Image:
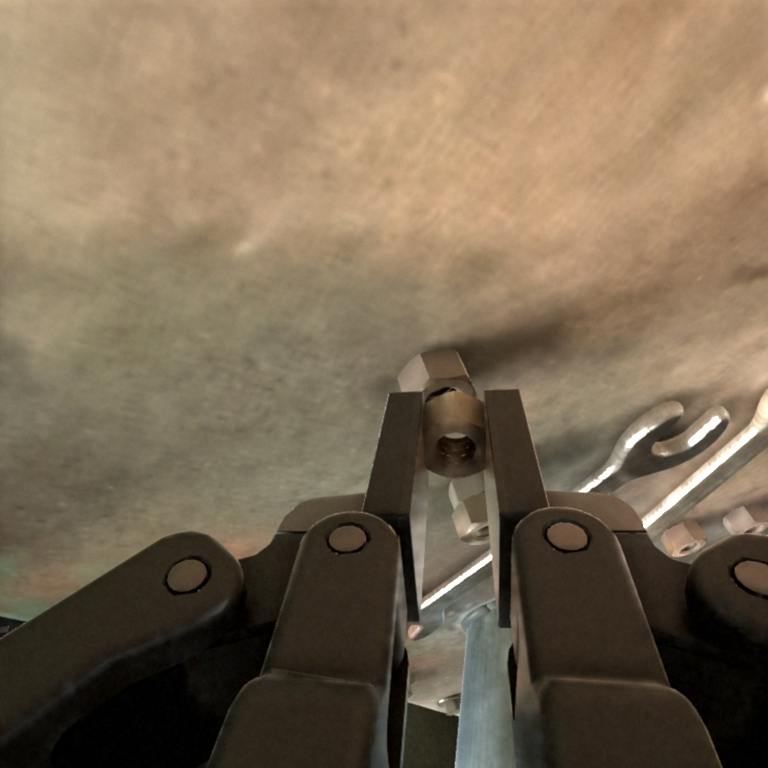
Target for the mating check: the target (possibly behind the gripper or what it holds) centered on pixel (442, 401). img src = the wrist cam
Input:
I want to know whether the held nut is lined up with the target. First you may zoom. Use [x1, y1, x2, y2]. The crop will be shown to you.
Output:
[350, 310, 530, 490]
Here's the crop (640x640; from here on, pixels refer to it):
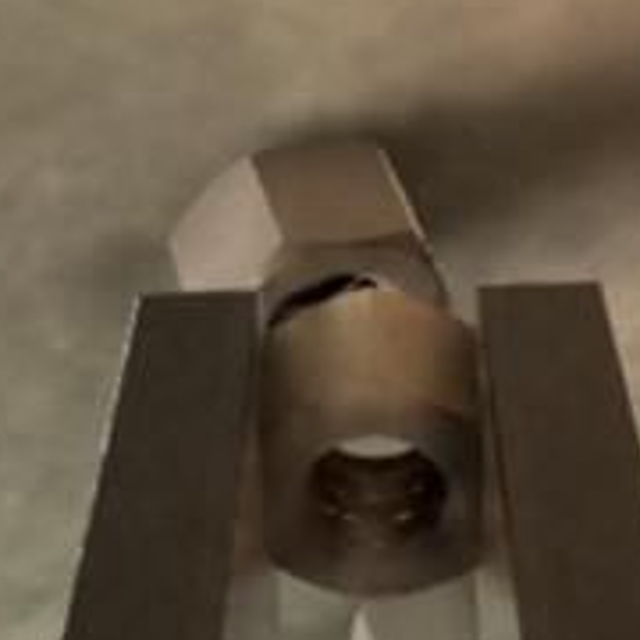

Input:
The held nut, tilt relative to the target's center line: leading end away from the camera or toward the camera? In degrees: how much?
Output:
away, 18 degrees

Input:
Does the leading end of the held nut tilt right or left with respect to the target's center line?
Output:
right

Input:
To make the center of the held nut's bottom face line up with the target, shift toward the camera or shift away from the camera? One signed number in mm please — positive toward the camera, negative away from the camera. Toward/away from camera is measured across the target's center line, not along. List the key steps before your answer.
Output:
Leading end at (373, 396), target at (330, 325)
Gap along the axis ≈ 8.2 mm
Pushed straight on, it lands at (330, 288)
Its miss has a component of 34.0 px toward the camera
Scale that way ≈ 10.2 px/mm
Offset = 34.0 / 10.2 = 3.3 mm
Answer: -3.3
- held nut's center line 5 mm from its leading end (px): (374, 455)
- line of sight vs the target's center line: 53 degrees
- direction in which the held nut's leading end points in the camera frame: [0.10, -0.58, 0.81]
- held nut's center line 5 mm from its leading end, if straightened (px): (402, 467)
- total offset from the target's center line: 3.4 mm
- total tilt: 23 degrees
